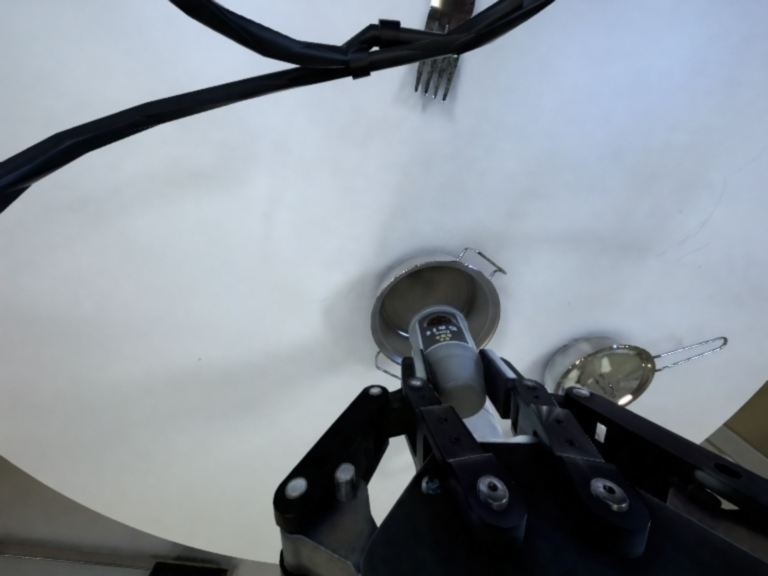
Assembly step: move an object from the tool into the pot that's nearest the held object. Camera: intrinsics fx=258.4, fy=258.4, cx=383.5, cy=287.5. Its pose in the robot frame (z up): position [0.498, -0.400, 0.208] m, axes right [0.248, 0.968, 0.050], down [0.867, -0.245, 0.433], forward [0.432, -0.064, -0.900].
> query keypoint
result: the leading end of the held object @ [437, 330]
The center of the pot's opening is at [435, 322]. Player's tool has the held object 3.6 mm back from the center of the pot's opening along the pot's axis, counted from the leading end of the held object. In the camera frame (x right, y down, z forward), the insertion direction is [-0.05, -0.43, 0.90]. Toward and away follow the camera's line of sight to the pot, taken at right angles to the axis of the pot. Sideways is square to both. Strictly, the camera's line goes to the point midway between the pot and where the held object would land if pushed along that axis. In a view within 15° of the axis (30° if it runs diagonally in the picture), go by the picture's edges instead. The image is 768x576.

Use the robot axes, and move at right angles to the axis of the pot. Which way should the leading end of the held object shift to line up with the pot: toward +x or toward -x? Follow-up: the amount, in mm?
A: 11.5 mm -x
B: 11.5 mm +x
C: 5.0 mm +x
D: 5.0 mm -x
D
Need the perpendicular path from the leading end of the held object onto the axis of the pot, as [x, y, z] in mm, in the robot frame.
[-5.0, 0.4, 0.0]
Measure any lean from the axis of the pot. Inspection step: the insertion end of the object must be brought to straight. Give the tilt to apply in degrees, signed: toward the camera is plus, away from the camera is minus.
5°
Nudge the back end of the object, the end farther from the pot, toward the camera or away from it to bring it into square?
Away from it
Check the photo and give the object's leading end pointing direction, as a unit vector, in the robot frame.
[0.08, 0.05, -1.00]
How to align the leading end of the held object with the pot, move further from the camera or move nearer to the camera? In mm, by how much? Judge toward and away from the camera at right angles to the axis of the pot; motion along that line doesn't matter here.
Nearer, 4.9 mm
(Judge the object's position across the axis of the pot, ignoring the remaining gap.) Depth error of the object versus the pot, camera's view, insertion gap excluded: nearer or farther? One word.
farther
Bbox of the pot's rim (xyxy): [372, 262, 498, 370]
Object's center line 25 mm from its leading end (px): [443, 349]
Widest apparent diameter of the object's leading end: 59 px
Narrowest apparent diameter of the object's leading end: 50 px
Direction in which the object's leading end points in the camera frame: [0.02, -0.38, 0.93]
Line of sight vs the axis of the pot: 36 degrees
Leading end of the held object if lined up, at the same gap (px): [436, 324]
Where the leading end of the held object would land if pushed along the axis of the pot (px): [436, 327]
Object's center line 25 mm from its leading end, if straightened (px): [445, 351]
